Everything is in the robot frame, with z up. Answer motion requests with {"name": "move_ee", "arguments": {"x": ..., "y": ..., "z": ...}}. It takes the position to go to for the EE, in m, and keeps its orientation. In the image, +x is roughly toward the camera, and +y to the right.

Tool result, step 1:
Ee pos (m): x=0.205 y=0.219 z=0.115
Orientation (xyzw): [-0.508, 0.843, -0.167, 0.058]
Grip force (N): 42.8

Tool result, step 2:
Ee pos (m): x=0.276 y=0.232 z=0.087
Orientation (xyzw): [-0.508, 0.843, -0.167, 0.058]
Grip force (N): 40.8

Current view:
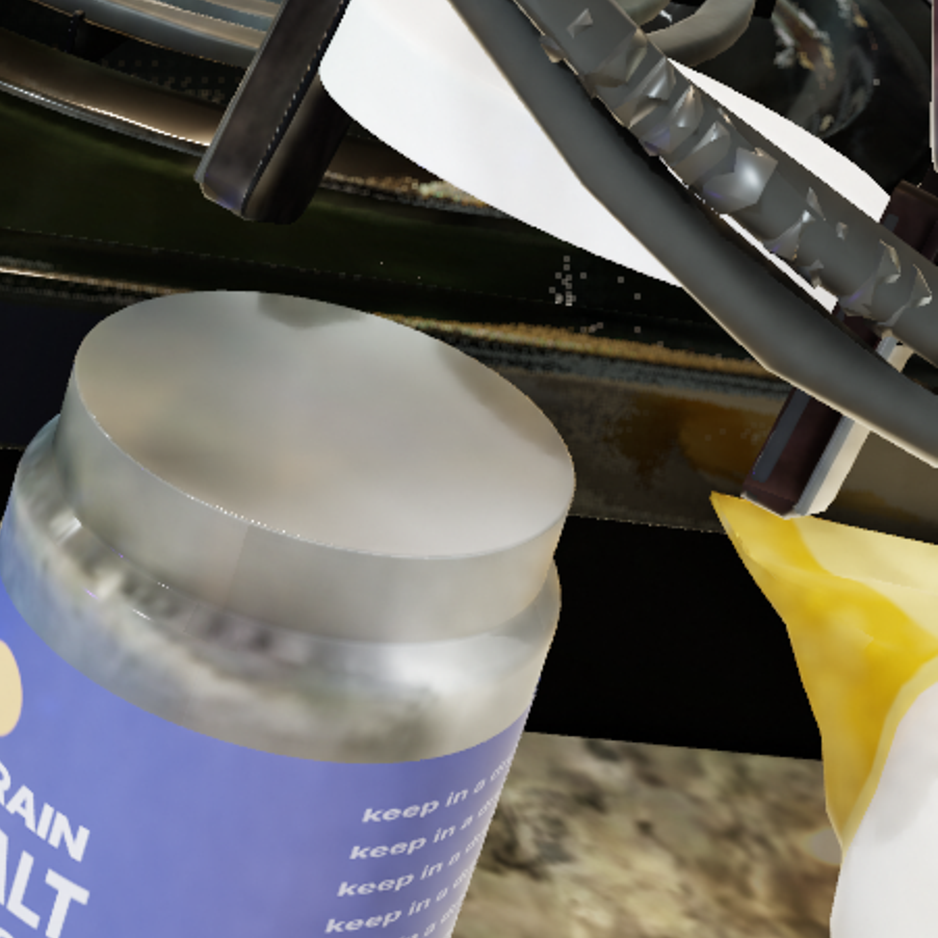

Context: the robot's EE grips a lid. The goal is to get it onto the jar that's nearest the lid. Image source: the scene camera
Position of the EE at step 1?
x=0.205 y=0.219 z=0.115

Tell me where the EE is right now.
x=0.276 y=0.232 z=0.087

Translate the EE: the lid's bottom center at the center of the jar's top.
{"name": "move_ee", "arguments": {"x": 0.284, "y": 0.210, "z": 0.056}}

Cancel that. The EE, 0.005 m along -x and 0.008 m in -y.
{"name": "move_ee", "arguments": {"x": 0.271, "y": 0.224, "z": 0.087}}
